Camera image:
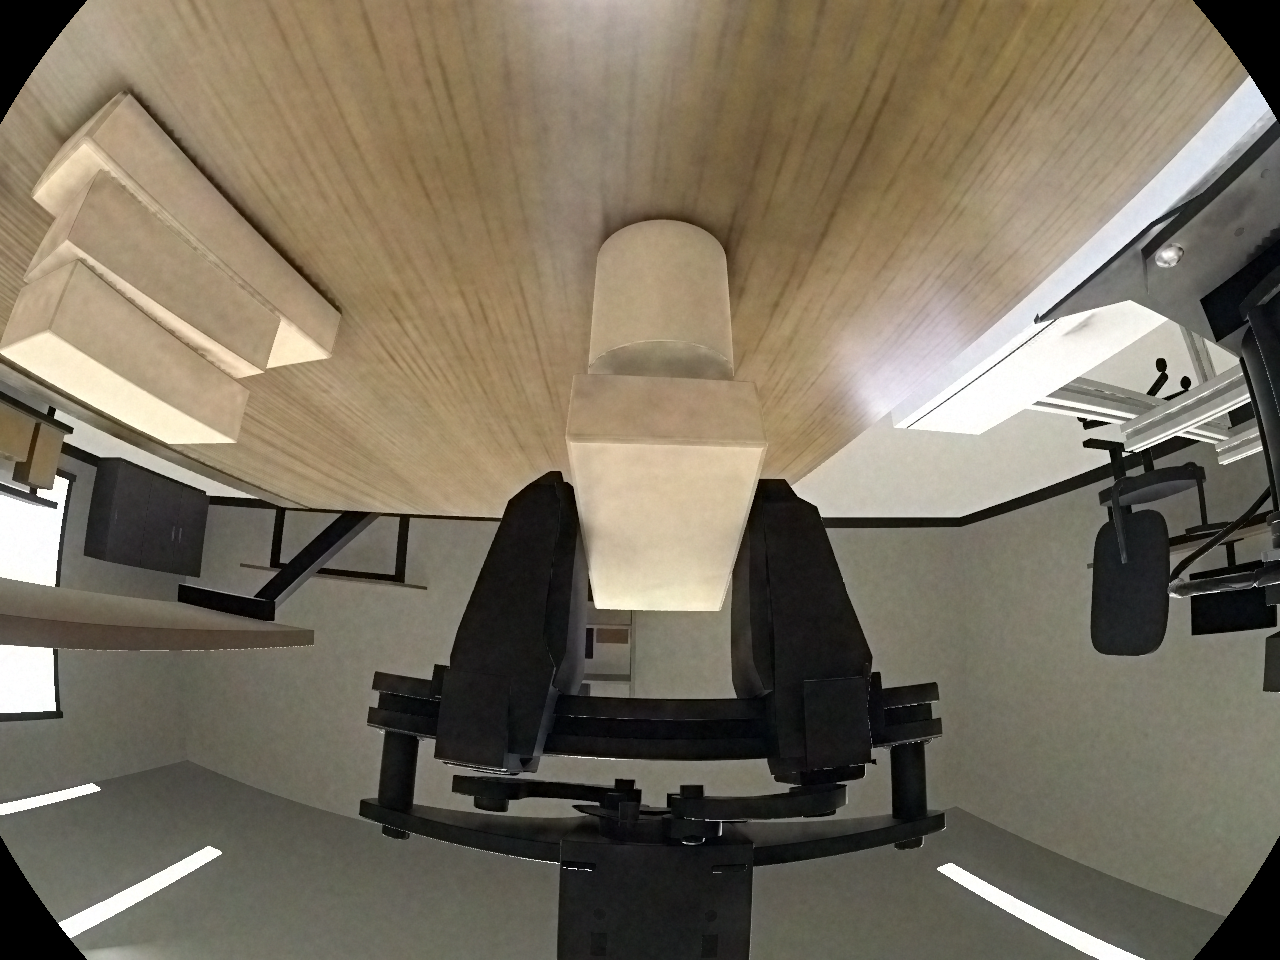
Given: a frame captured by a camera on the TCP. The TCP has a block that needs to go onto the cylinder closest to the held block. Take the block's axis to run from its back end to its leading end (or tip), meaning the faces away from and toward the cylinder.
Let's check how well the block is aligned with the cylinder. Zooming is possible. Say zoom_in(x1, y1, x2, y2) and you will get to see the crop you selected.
zoom_in(500, 300, 820, 620)
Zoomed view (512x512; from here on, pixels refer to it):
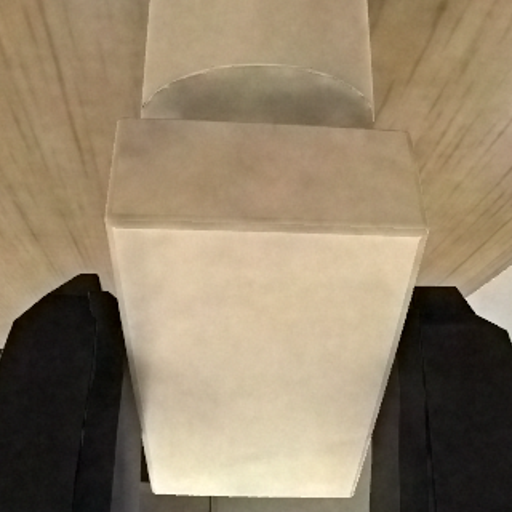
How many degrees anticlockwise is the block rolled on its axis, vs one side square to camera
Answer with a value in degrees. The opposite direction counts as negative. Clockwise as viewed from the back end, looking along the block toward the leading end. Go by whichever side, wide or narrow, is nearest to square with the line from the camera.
-1.1
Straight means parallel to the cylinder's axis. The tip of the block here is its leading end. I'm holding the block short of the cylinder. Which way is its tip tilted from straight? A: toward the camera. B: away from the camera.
B
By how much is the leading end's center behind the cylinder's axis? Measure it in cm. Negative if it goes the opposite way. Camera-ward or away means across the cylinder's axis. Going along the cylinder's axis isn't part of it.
+1.01
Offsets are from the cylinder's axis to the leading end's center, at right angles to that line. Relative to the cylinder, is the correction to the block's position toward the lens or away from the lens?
Toward the lens
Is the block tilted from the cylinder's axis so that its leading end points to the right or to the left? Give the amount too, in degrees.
0.2° right
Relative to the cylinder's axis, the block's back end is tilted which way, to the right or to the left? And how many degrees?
0.2° left
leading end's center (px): [259, 301]
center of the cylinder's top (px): [257, 125]
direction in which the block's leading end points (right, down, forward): [0.03, -0.79, 0.62]
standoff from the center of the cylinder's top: 2.01 cm
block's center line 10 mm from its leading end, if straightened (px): [258, 378]
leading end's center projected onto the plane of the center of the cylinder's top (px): [259, 158]
